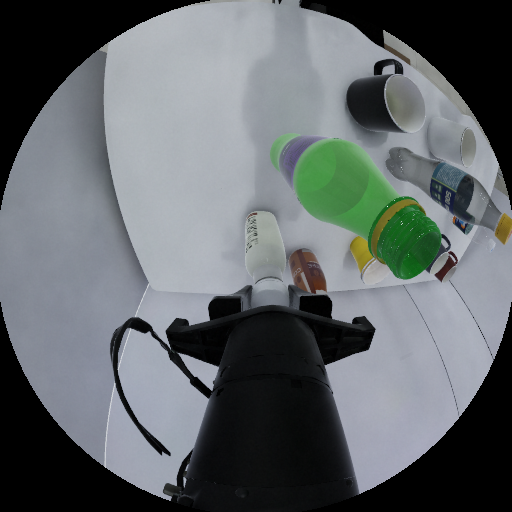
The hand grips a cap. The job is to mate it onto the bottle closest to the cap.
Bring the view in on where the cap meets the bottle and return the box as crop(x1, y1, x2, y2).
crop(220, 230, 320, 330)
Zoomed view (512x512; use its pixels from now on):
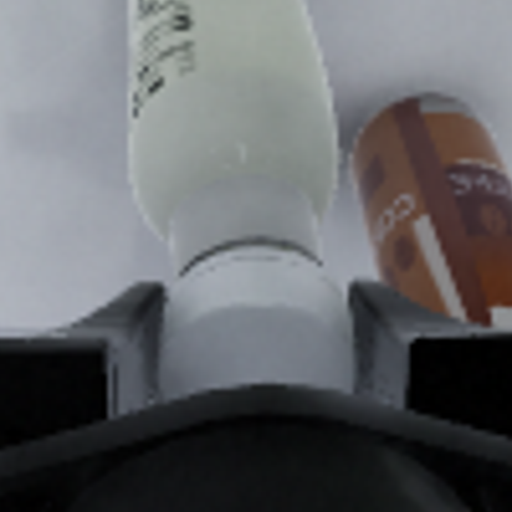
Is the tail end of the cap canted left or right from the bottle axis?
left
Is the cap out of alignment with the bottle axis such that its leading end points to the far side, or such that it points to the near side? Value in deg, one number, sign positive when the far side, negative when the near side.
16
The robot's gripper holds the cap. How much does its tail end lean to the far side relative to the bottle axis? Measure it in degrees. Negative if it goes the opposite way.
-16
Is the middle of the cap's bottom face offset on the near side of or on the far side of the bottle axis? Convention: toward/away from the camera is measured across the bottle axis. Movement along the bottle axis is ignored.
near side
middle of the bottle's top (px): (251, 290)
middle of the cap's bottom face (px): (256, 328)
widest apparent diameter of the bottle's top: 153 px
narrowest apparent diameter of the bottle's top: 99 px
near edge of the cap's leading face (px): (248, 247)
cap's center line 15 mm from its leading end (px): (257, 374)
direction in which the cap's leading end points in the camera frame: [0.06, -0.41, 0.91]
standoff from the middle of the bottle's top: 13.5 mm
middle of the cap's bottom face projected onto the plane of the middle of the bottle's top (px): (250, 279)
